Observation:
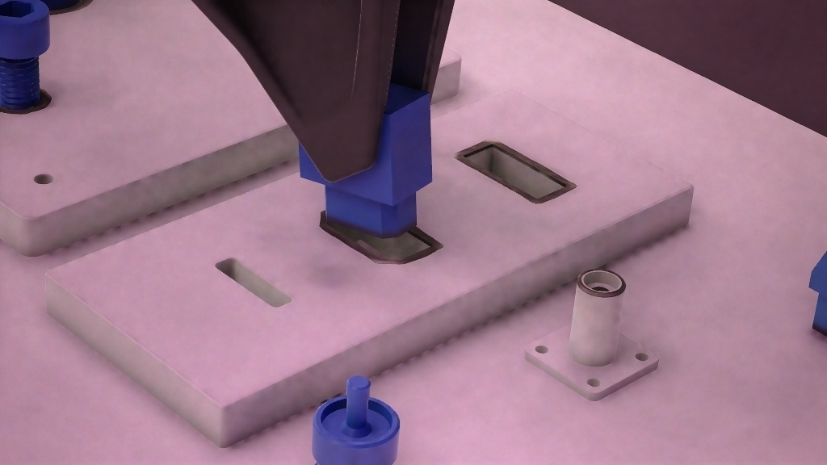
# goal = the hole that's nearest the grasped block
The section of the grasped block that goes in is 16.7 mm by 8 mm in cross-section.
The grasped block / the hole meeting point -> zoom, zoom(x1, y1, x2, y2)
zoom(250, 150, 510, 410)
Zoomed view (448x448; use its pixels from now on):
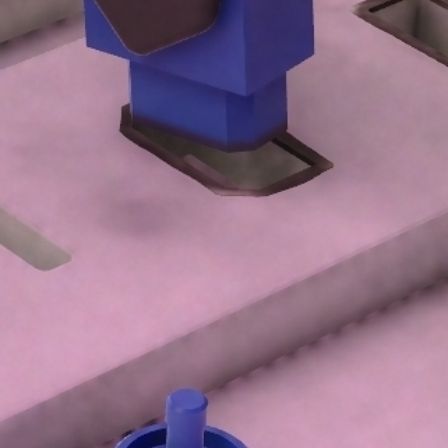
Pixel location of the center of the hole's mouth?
(217, 141)
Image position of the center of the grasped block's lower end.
(202, 123)
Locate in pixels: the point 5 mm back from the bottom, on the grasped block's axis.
(201, 81)
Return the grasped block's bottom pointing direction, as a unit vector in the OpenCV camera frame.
[0.02, 0.89, 0.46]
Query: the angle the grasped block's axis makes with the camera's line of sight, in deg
63.0 degrees
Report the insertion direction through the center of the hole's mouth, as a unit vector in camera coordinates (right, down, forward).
[-0.06, 0.85, 0.52]
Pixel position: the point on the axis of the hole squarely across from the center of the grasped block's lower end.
(217, 128)
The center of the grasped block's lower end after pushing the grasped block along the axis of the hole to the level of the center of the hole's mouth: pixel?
(201, 136)
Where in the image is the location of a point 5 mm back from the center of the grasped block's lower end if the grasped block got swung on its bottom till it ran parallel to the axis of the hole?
(205, 83)
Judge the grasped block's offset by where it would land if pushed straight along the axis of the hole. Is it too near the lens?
No
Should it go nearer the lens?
Yes
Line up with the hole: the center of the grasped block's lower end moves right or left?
right
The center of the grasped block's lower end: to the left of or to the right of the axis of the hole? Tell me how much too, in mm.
left, 2 mm
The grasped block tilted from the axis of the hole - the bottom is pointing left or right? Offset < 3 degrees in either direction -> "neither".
right
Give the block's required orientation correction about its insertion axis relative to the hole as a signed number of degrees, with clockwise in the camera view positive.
10.6°
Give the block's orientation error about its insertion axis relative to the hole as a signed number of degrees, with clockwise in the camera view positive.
-10.6°
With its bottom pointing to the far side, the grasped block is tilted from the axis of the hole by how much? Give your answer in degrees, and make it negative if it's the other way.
-4.3
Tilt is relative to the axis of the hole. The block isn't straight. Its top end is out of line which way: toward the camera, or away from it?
away
